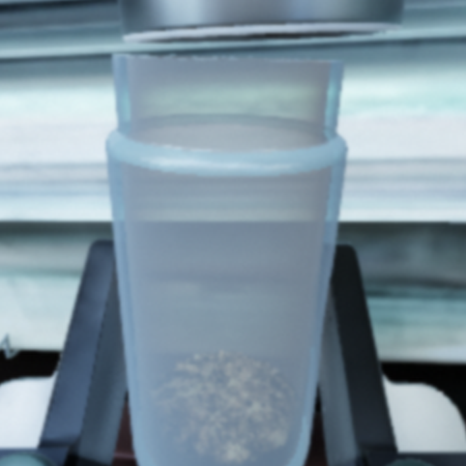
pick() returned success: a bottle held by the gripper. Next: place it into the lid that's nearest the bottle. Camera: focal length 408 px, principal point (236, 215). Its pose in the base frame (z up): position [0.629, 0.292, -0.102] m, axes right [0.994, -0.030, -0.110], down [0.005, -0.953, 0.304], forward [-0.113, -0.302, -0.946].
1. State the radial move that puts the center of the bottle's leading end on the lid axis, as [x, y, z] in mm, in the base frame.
[5.1, 0.0, -0.4]
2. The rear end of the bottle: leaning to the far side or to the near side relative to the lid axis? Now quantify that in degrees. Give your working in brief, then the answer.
If it were straight, the bottle would be seen about 90° from end-on
It's seen about 90° from end-on
Its rear end leans 90 - 90 = 0°
So: 0 degrees
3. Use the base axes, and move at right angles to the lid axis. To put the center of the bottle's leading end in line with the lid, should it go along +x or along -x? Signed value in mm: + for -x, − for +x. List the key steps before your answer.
Move right ≈ 5.2 mm, along [1.00, 0.01, -0.09]
Move to the far side ≈ 0.0 mm, along [-0.09, 0.07, -0.99]
x: 5.2 × 1.0 + 0.0 × -0.09 = 5.2 mm
So: -5.2
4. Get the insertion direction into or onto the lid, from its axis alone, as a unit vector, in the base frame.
[0.00, 1.00, 0.07]
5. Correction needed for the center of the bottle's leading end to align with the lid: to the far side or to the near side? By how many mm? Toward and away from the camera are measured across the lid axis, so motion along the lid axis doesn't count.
Can't tell exactly from this view: somewhere between 15.0 mm to the near side and 13.0 mm to the far side. I'd look again from closer, or from another side.
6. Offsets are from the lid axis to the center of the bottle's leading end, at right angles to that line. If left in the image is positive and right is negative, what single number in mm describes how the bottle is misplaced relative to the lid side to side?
+5.2 mm
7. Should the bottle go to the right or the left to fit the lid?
It should go to the right.
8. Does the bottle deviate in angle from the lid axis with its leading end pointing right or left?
right
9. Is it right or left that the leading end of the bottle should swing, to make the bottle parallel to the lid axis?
left
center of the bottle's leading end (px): (229, 57)
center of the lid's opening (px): (259, 37)
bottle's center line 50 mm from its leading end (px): (225, 306)
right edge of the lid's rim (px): (381, 32)
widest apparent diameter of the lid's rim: 253 px
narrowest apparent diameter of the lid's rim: 10 px
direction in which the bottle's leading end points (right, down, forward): [0.02, -0.93, -0.36]
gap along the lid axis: 2.9 mm
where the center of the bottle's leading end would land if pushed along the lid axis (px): (228, 38)
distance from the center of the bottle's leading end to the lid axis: 5.2 mm
